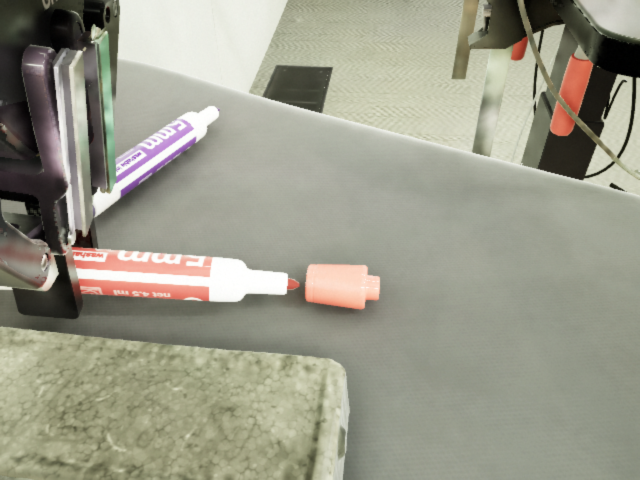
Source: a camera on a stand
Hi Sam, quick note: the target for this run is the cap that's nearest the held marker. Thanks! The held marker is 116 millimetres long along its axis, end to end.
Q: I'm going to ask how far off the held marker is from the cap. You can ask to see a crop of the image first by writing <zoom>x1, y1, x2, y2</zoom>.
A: <zoom>230, 240, 330, 340</zoom>
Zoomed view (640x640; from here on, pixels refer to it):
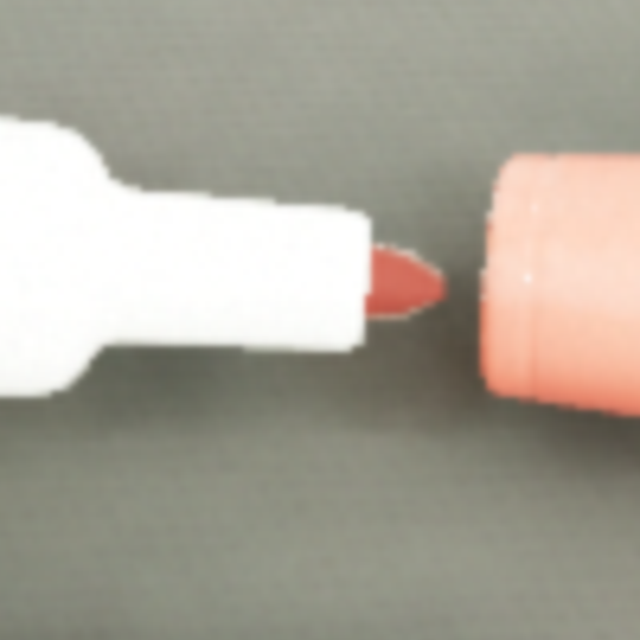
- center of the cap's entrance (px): (497, 274)
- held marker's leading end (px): (442, 286)
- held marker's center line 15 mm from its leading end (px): (205, 271)
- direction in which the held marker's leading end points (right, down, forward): [0.99, 0.07, 0.12]
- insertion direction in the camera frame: [0.99, 0.07, -0.09]
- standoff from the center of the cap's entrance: 3 mm
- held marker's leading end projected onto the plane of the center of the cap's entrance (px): (485, 289)
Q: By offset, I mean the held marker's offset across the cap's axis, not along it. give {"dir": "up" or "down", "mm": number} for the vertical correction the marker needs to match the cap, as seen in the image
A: {"dir": "up", "mm": 1}
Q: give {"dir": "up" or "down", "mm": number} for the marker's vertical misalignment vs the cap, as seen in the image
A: {"dir": "down", "mm": 1}
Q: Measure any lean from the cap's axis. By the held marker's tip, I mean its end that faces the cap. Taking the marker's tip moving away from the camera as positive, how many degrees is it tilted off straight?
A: 12°
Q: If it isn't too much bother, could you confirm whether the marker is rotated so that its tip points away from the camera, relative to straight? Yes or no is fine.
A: Yes
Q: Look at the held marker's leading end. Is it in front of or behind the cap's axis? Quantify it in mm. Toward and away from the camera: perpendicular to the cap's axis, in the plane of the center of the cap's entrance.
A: Unclear from this view: somewhere between 15 mm in front and 2 mm behind. I'd look again from closer, or from another side.
